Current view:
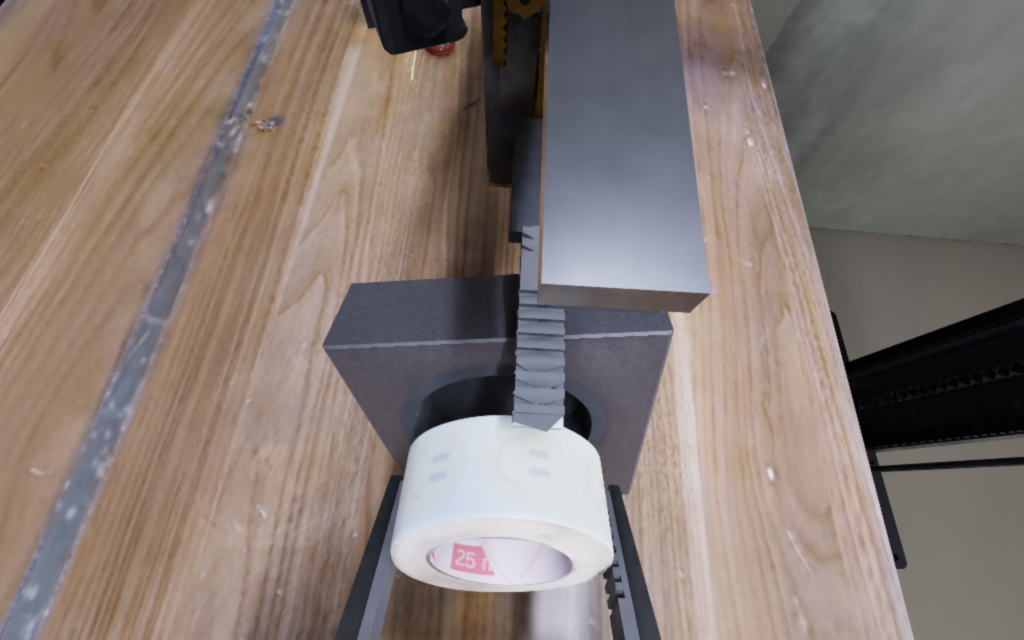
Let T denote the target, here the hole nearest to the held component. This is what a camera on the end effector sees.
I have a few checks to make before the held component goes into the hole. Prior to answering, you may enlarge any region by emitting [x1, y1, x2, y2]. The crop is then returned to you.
[370, 310, 700, 640]
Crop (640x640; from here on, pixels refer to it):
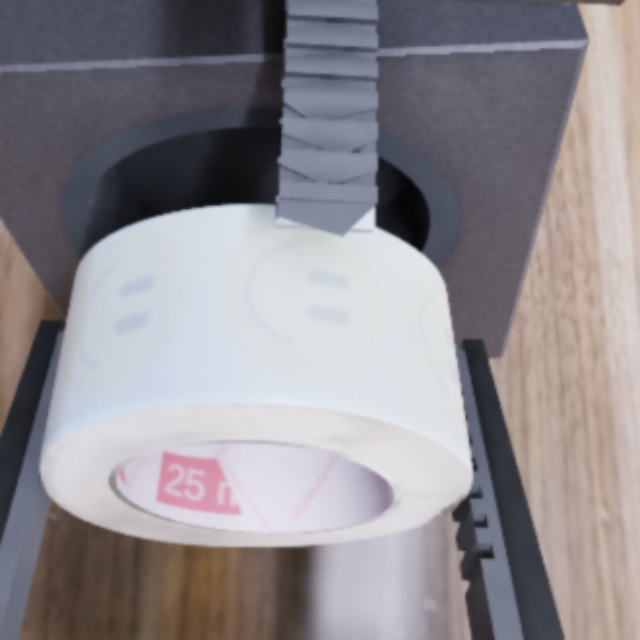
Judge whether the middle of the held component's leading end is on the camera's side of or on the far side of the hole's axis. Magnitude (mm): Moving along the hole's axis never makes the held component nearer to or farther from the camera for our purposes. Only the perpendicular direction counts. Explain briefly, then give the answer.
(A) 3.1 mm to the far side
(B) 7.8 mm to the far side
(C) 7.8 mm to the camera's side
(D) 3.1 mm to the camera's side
Leading end at [257, 304], hole at [256, 232]
Gap along the axis ≈ 16.3 mm
Pushed straight in, it lands at [260, 223]
Its miss has a component of 8.4 px towards the camera
Scale that way ≈ 2.67 px/mm
Offset = 8.4 / 2.67 = 3.1 mm
So: D
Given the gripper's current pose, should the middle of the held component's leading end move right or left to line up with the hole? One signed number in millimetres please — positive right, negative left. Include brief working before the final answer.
Leading end at [257, 304], hole at [256, 232]
Gap along the axis ≈ 16.3 mm
Pushed straight in, it lands at [260, 223]
Its miss has a component of 3.6 px right
Scale that way ≈ 5.11 px/mm
Offset = 3.6 / 5.11 = 0.7 mm
So: -0.7
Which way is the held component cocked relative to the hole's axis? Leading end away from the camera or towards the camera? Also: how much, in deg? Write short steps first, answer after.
If it were straight, the held component would be seen about 65° from end-on
It's seen about 64° from end-on
Its rear end leans 65 - 64 = 1° towards the camera, so its leading end points away from the camera
So: Away, 1°
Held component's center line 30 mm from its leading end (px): [250, 491]
